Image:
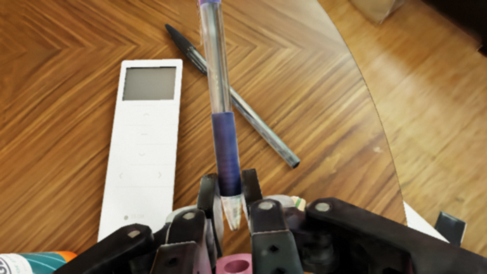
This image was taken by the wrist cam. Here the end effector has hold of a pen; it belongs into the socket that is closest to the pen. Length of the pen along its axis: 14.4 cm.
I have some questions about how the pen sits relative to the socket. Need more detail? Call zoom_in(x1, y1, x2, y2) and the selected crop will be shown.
zoom_in(190, 124, 340, 274)
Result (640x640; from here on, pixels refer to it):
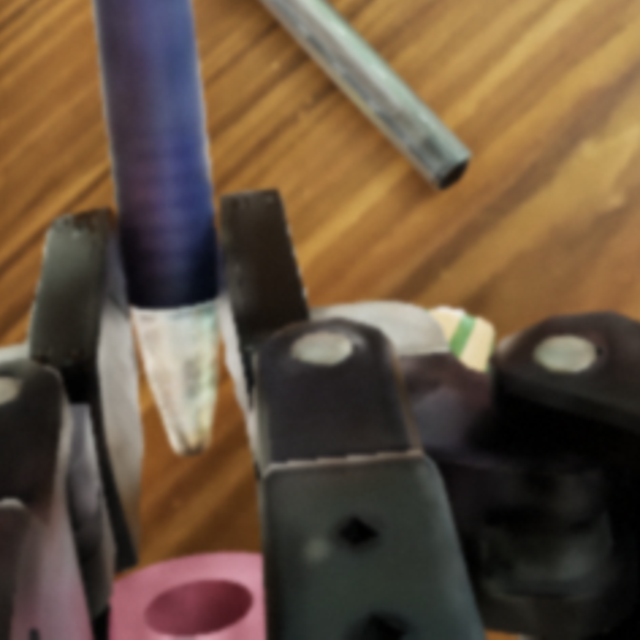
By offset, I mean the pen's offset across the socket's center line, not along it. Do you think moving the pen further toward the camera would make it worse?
No
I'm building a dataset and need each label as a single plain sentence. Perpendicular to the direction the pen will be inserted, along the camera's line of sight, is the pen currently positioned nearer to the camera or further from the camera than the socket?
It is positioned further from the camera.
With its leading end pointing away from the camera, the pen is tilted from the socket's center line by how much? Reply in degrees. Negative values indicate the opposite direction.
5
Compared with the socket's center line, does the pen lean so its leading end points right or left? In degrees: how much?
1° left
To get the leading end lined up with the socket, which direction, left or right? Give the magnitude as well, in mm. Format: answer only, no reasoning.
1.6 mm left
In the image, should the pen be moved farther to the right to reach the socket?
No
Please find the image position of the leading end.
(192, 451)
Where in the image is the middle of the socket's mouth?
(198, 607)
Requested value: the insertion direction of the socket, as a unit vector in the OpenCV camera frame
[0.13, 0.99, 0.08]
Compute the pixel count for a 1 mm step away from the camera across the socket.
4.2
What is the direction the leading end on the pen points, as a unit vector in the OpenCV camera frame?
[0.10, 0.98, 0.16]
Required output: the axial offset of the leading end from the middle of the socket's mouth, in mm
15.9
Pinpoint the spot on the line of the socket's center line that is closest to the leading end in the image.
(180, 469)
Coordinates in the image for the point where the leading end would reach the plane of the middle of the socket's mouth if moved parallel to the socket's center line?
(210, 585)
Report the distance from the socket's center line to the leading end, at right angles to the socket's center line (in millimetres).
5.2
